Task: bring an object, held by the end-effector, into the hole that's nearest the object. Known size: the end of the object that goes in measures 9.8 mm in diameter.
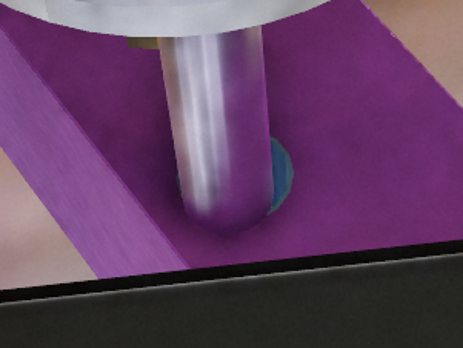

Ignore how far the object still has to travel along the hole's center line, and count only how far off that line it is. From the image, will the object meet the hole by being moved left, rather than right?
No
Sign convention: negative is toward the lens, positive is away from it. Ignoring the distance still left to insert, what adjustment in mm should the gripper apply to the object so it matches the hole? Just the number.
2.8
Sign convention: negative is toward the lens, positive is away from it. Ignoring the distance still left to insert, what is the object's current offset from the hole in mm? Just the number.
-2.8
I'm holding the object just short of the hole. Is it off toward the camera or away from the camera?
It's off toward the camera.
